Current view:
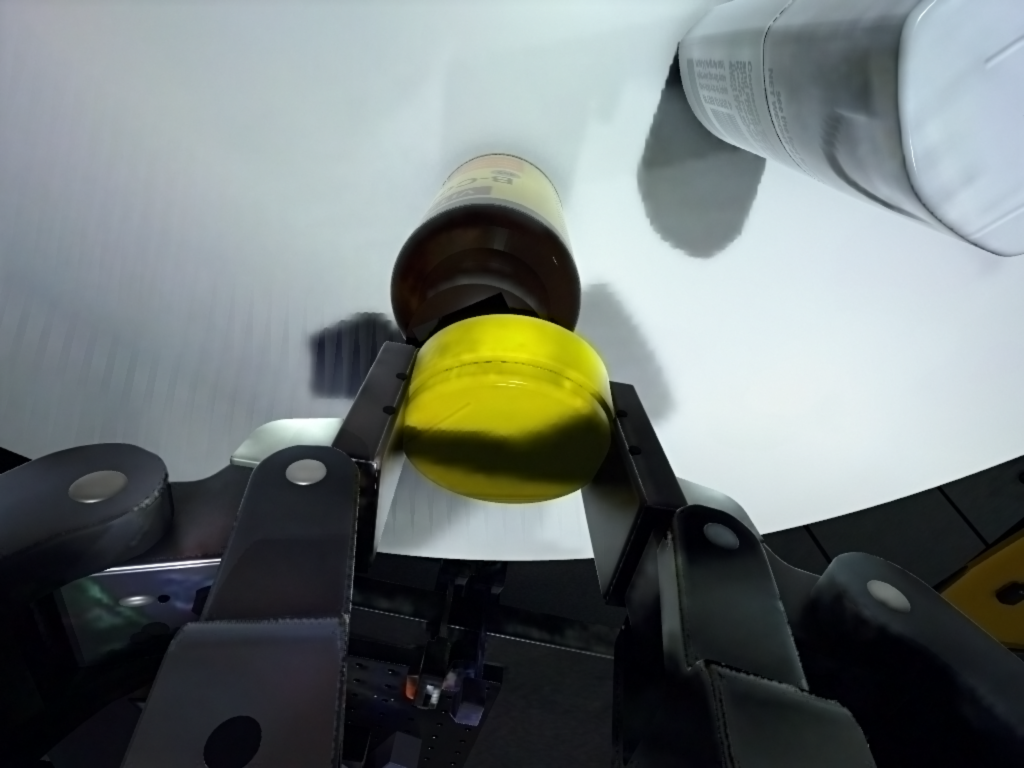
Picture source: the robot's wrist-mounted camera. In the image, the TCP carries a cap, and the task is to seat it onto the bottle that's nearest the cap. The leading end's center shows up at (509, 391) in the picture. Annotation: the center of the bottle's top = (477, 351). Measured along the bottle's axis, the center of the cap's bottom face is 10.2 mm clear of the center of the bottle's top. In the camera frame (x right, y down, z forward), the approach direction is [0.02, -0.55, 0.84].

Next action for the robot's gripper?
Swing the cap's tail end 14° towards the camera, pivoting on its leading end. Move the cap 7.5 mm left and 2.4 mm towards the camera. Then push it straight on.

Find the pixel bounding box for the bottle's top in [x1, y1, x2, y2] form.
[405, 283, 549, 409]

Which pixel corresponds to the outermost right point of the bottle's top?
(550, 359)

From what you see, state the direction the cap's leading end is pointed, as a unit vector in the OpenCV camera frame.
[0.07, -0.73, 0.68]

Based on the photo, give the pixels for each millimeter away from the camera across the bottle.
4.0

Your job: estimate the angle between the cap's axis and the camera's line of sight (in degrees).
48

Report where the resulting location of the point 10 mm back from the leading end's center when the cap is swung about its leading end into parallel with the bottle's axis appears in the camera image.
(508, 421)

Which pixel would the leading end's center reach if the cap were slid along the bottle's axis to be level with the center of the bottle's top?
(510, 365)
